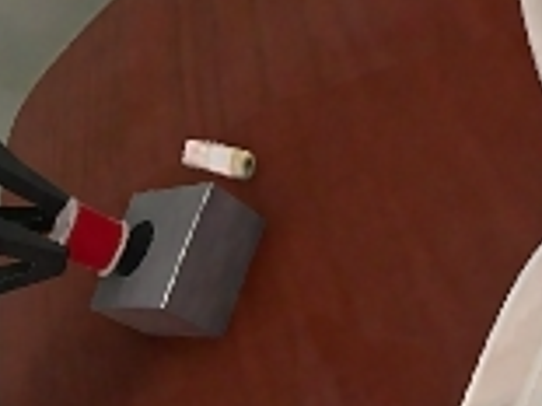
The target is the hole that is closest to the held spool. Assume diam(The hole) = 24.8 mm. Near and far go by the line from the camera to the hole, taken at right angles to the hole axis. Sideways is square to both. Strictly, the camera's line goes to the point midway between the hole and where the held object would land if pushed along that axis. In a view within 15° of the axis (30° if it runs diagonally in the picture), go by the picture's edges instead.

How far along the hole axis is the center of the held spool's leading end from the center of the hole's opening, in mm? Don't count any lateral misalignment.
8.1 mm
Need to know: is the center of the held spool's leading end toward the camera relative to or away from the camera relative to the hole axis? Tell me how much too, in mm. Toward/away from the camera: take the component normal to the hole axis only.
Hard to tell from this view: somewhere between 1.0 mm toward and 13.0 mm away. I'd look again from closer, or from another side.
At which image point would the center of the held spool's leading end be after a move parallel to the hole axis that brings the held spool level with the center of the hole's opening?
(128,256)
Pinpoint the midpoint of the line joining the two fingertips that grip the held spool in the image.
(72,238)
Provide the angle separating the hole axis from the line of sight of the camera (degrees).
61
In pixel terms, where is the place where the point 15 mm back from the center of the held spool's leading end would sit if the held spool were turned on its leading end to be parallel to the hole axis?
(88,234)
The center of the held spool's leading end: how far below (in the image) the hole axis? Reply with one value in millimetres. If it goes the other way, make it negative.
3.9
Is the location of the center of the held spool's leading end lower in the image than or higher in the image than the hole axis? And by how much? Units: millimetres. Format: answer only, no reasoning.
3.9 mm lower
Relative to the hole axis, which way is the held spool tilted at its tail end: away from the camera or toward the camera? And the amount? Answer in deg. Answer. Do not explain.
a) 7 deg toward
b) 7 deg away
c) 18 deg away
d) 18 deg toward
b
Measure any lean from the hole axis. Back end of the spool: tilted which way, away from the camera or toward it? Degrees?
Away from the camera, 7°
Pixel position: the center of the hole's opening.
(134,248)
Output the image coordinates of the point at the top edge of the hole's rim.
(149,220)
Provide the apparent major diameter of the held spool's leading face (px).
59
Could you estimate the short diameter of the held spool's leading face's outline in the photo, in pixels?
17
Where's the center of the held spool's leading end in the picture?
(114,248)
